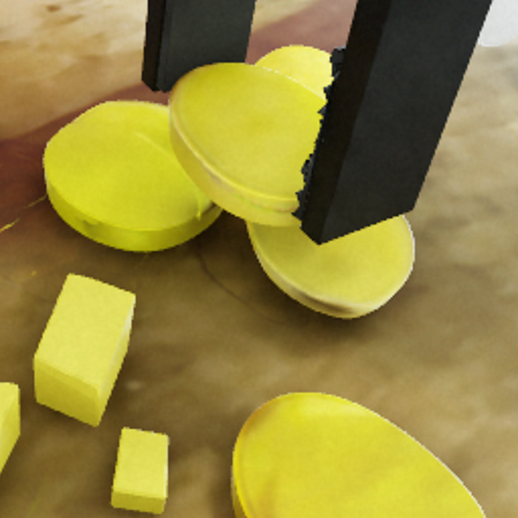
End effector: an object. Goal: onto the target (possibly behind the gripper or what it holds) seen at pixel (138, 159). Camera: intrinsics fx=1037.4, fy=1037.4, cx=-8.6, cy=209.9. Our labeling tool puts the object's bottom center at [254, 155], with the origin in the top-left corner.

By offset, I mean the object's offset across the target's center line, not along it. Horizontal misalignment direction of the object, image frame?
right
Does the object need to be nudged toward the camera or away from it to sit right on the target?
Away from it
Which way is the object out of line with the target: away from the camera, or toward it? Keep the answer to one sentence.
It is out of line toward the camera.
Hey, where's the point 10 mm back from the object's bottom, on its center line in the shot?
[260, 124]
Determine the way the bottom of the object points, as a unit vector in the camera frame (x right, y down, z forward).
[0.01, 0.75, 0.66]
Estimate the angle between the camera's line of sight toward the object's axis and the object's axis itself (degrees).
53°
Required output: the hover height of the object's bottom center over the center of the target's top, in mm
20.0 mm
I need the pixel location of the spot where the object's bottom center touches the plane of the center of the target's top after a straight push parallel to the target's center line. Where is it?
[241, 213]
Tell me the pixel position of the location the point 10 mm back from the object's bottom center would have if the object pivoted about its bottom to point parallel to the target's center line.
[261, 124]
